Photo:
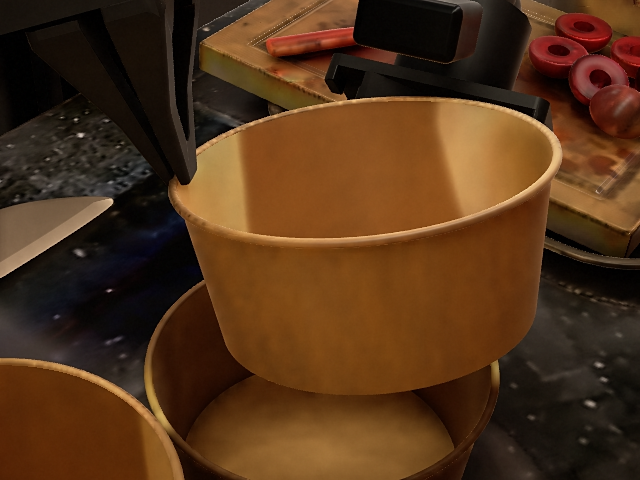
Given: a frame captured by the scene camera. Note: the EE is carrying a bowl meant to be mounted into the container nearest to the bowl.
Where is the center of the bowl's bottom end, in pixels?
(378, 311)
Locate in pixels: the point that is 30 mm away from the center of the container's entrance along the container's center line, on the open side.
(323, 301)
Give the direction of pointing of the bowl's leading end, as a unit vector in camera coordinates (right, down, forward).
[0.11, 0.90, 0.41]
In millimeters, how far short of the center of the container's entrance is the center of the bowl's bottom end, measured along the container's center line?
28 mm
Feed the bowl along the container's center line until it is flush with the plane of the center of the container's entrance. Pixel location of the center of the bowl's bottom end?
(374, 365)
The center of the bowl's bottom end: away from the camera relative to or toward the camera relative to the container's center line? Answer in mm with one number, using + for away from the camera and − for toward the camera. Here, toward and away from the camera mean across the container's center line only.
-2
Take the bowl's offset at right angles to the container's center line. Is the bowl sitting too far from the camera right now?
No
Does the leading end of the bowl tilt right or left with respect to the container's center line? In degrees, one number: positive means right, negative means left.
8
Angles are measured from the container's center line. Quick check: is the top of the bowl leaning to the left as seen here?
Yes.
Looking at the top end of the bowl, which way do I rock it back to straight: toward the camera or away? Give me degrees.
Toward the camera, 13°
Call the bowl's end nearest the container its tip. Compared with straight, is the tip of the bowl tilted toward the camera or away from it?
The tip is tilted 13° toward the camera.
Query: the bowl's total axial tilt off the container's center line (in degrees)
15 deg
